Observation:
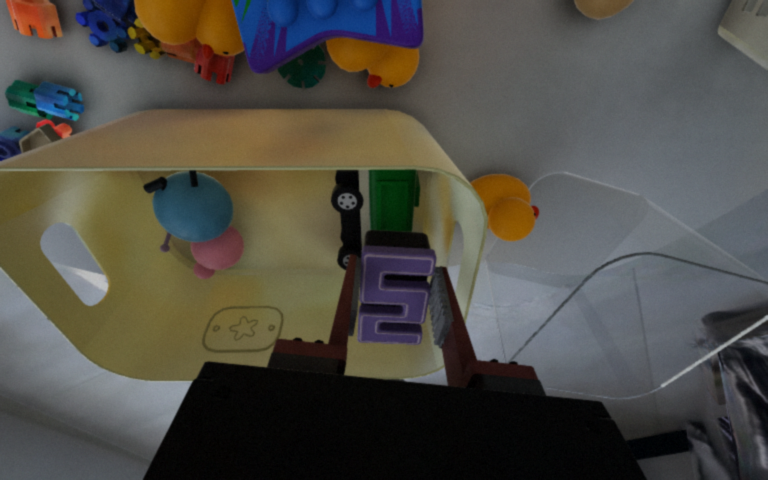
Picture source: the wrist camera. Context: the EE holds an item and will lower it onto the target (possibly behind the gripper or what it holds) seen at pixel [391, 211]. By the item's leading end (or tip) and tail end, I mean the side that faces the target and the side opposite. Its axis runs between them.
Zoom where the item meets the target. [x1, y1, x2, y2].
[310, 130, 520, 340]
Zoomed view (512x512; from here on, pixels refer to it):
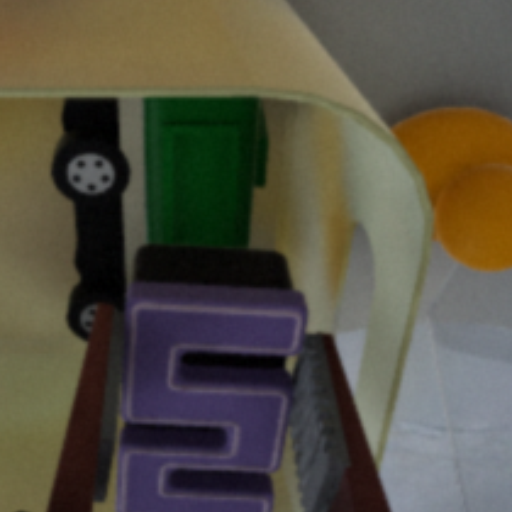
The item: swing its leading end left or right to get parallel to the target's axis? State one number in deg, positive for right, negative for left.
1
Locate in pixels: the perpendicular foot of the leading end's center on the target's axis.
[202, 260]
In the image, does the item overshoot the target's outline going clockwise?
Yes.
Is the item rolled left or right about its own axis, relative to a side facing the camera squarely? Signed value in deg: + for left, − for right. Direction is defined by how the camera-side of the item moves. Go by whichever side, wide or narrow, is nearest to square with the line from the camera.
-8
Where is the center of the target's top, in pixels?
[199, 199]
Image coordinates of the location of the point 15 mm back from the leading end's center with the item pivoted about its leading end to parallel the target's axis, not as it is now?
[202, 388]
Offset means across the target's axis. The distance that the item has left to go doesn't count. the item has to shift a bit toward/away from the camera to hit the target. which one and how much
toward, 29.1 mm
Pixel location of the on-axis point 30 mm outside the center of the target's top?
[203, 269]
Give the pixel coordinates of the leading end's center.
[200, 346]
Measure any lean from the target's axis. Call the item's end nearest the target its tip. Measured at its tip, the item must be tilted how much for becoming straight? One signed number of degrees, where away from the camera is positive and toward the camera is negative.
-7°
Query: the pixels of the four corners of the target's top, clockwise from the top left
[161, 124], [241, 124], [233, 265], [162, 265]
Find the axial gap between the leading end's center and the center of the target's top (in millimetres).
26.3
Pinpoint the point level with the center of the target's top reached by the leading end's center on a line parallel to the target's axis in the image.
[197, 283]
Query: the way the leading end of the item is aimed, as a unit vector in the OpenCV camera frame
[-0.02, -0.52, 0.85]
